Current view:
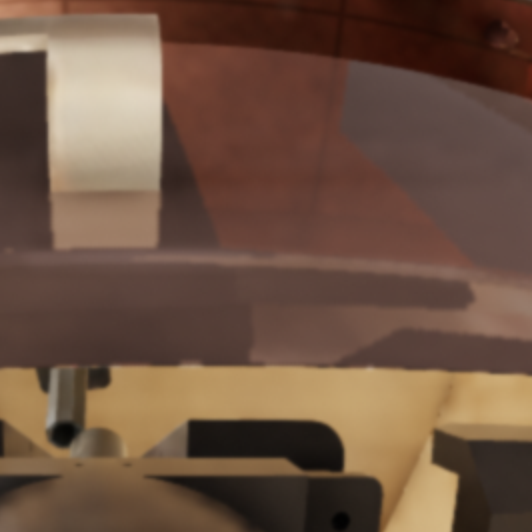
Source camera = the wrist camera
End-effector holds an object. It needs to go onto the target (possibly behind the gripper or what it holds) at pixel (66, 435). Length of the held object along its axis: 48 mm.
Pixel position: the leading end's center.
(98, 451)
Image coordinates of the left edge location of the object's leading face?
(69, 450)
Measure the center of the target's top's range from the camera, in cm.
19.5 cm
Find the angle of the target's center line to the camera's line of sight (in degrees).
44 deg
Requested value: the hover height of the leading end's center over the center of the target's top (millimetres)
7.2 mm
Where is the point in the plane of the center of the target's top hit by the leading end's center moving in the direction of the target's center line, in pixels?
(98, 435)
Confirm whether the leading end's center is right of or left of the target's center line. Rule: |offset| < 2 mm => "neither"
right
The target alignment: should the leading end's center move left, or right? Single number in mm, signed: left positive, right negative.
10.0
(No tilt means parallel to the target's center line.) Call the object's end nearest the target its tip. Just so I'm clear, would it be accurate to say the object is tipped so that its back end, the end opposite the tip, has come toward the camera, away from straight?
Yes
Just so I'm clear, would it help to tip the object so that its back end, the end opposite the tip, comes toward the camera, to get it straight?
No
